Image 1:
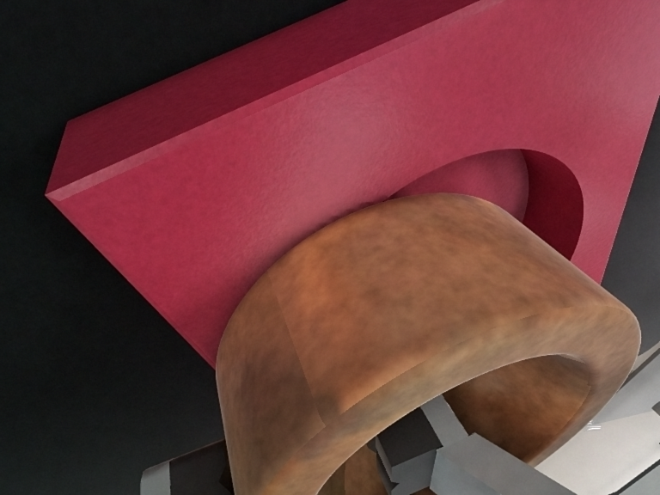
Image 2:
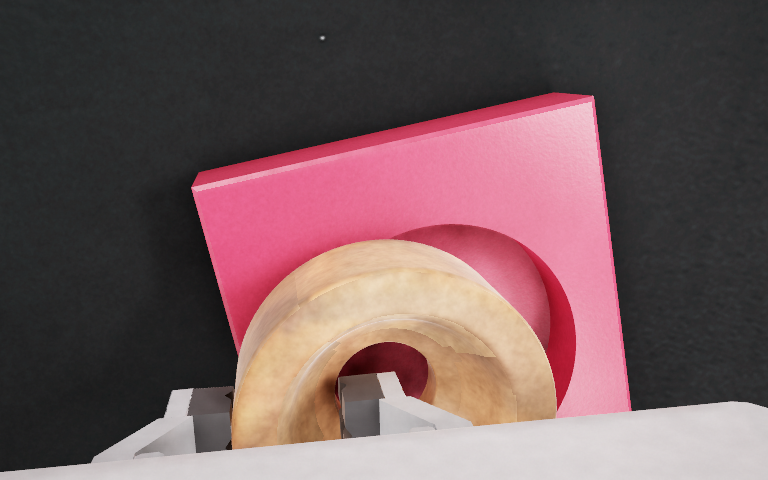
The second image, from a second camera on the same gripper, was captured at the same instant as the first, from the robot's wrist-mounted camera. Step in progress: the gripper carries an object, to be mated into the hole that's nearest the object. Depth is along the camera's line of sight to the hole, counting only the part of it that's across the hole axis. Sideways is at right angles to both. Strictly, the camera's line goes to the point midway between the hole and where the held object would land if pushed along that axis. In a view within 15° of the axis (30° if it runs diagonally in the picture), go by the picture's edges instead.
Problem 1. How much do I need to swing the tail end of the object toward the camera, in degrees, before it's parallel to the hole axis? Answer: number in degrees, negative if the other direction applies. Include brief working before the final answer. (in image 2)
If it were straight, the object would be seen about 26° from end-on
It's seen about 26° from end-on
Its tail end leans 26 - 26 = 0°
So: 0

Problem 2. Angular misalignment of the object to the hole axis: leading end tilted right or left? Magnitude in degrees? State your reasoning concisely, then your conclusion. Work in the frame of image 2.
Leading end at x=380, y=375
10 mm back along its center line: x=386, y=390
If it were straight, that would be at x=387, y=390
The difference has a component of 0.7 px left
At about 3.82 px/mm, that's 0.7 / 3.82 = 0.2 mm
Its tail end leans asin(0.2 / 10) = 1° that way, so its leading end points right
So: 1° right
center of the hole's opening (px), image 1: x=447, y=299
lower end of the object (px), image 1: x=382, y=333
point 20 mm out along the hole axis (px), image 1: x=502, y=364
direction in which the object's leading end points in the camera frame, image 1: [-0.34, -0.59, 0.73]
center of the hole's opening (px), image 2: x=444, y=361
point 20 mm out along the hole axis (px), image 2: x=464, y=392
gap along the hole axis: 0.8 mm
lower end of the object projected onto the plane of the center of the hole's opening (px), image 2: x=380, y=373
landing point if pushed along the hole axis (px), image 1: x=381, y=331

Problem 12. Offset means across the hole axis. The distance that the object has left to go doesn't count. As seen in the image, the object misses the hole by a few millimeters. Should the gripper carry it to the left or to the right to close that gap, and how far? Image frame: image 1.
To the right, 17.6 mm

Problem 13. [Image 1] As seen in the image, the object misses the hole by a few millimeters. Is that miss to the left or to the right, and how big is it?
To the left, 17.6 mm
